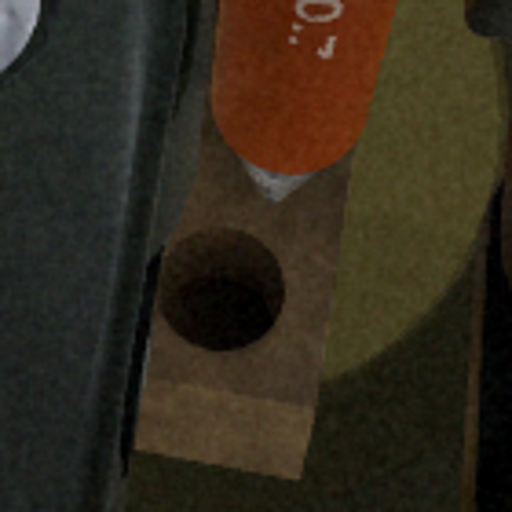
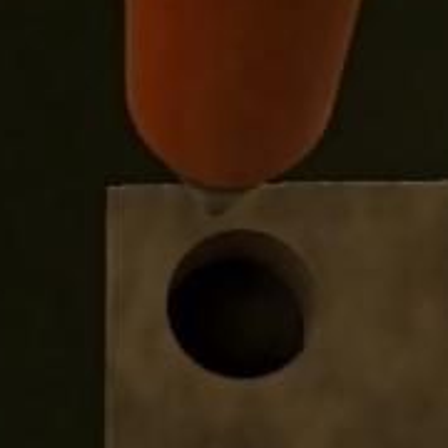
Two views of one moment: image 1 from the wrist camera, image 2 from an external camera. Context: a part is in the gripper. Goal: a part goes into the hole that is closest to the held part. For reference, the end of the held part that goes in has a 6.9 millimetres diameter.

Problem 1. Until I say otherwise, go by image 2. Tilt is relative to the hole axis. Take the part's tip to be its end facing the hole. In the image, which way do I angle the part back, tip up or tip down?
Tip up
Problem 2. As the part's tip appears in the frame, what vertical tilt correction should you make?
Tip tilted up
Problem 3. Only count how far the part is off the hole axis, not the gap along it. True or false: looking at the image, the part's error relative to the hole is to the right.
False
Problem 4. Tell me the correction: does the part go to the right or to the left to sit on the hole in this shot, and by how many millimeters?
To the right, 3.5 millimeters
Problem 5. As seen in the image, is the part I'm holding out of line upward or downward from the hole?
upward
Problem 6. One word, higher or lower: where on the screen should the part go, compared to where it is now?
lower
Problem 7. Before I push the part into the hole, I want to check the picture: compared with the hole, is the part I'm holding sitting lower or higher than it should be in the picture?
higher
